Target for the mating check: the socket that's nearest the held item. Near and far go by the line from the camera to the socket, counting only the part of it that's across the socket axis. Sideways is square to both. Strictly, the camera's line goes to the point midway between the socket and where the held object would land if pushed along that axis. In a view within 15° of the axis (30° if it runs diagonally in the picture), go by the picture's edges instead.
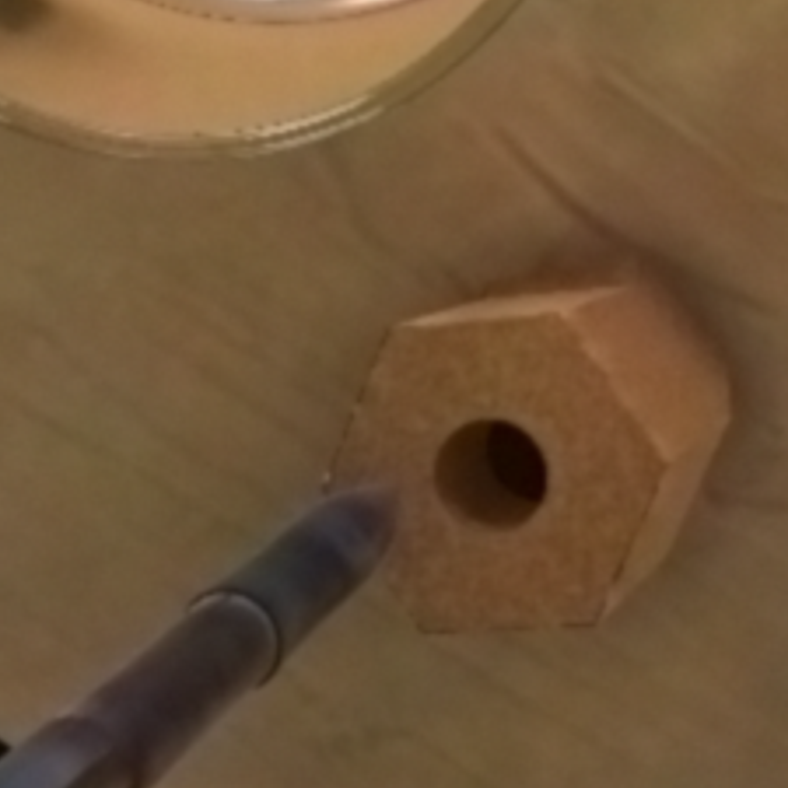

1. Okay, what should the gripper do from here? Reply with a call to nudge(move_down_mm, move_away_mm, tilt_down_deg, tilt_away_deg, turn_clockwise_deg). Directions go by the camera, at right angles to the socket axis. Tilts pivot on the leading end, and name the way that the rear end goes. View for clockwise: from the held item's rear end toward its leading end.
nudge(3.6, -5.4, -5, -2, 0)
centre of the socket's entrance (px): x=490, y=476
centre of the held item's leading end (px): x=394, y=492
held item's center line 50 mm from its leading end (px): x=231, y=639
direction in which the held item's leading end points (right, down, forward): [0.28, -0.23, 0.93]
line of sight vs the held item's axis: 23.0°
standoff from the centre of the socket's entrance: 15.8 mm
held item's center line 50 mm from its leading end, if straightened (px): x=219, y=584
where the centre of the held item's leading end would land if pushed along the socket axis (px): x=436, y=470
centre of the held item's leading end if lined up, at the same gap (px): x=451, y=499
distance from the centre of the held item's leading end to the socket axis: 6.5 mm
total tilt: 5.8°
